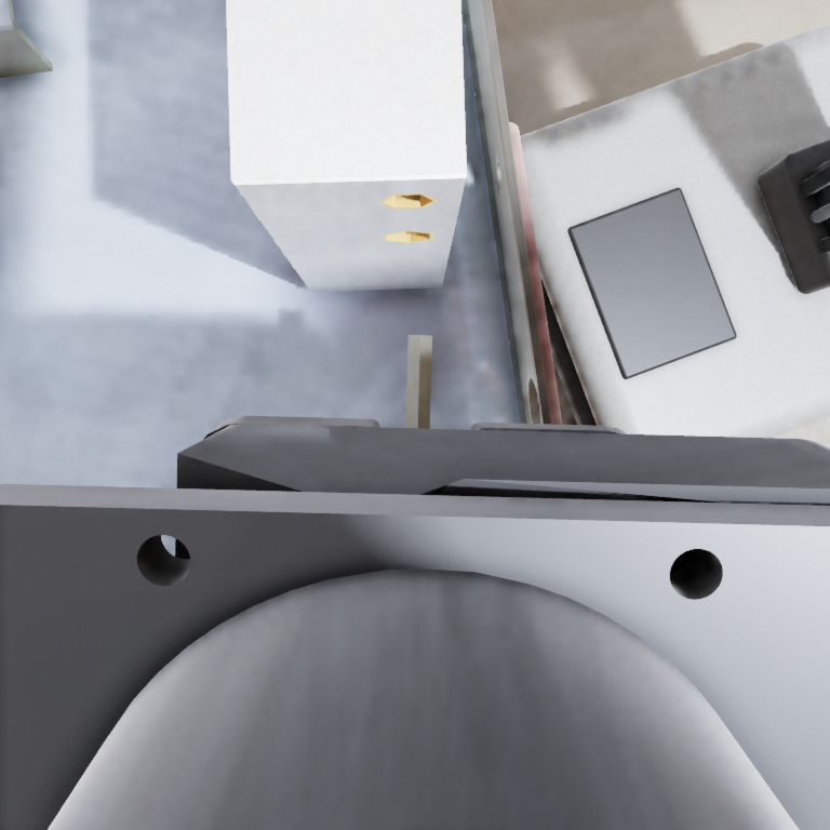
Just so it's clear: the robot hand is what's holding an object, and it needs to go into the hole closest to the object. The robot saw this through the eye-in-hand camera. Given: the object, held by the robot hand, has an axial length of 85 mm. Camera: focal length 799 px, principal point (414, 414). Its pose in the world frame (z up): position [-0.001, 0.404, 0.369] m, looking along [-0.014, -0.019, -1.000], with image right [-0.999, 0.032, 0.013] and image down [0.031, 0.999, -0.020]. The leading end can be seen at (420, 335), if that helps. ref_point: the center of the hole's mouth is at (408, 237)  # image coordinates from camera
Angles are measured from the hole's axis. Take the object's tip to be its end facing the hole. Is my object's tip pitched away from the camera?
No.
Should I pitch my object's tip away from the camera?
Yes.
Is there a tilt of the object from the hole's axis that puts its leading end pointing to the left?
No
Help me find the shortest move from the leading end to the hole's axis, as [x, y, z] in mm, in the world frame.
[1.6, 0.0, -1.7]
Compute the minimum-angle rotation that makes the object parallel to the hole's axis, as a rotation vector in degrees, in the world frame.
[12, 0, 4]
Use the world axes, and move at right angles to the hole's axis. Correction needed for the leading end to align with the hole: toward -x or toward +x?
+x
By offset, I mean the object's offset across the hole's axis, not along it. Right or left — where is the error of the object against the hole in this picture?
Right
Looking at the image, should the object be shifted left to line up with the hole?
Yes
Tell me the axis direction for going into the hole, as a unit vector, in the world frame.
[0.00, -1.00, 0.00]
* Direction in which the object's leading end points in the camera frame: [0.04, -0.98, -0.19]
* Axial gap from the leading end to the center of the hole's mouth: 19.6 mm
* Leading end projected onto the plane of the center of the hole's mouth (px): (417, 234)
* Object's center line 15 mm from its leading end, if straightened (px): (422, 413)
